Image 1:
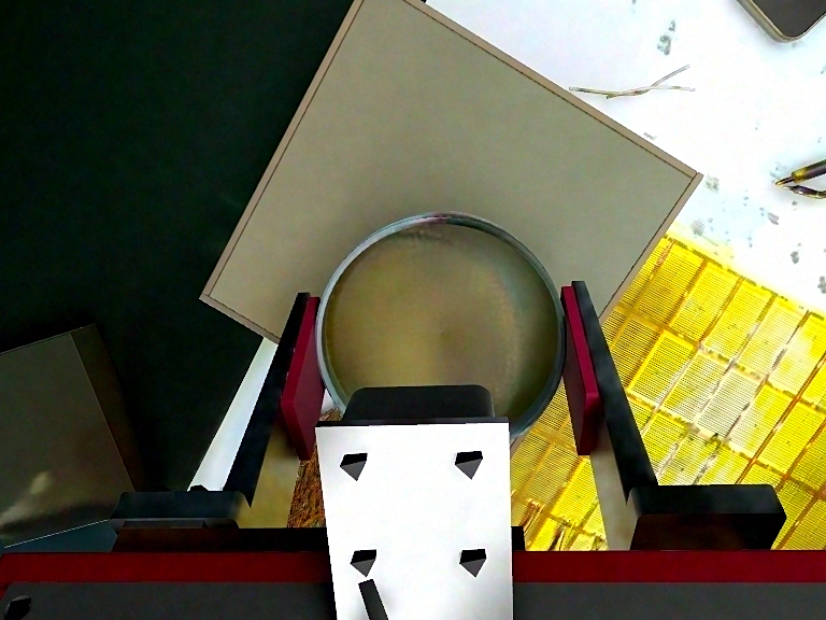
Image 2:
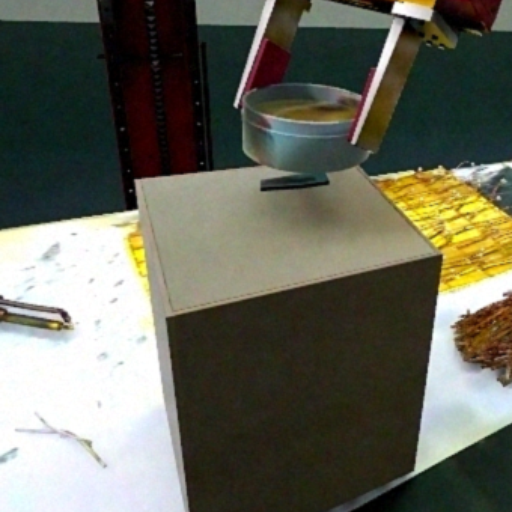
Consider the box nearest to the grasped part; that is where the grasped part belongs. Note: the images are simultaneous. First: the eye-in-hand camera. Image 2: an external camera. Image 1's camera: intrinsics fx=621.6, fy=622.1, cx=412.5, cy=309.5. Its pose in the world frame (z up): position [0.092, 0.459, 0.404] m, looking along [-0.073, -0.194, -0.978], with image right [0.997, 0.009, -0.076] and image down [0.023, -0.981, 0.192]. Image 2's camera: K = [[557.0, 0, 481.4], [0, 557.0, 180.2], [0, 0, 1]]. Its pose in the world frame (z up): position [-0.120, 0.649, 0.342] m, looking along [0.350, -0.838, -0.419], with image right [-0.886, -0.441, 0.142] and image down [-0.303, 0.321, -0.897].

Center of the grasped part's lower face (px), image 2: (308,149)
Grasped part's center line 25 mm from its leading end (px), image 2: (309,108)
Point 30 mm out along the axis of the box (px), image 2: (282,167)
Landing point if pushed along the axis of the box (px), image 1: (445,302)
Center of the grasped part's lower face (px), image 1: (442,321)
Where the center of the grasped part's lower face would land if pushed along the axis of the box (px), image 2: (307,199)
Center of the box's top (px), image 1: (439,240)
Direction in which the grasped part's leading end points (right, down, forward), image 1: [0.08, -0.21, 0.97]
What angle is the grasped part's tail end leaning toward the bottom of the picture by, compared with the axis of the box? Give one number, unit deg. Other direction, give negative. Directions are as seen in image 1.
1
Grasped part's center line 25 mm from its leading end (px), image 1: (439,341)
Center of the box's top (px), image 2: (282,215)
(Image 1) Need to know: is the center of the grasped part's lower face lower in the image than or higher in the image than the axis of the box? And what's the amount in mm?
Lower, 23 mm
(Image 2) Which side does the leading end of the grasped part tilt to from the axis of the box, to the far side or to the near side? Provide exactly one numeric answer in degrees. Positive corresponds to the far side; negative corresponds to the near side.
-1
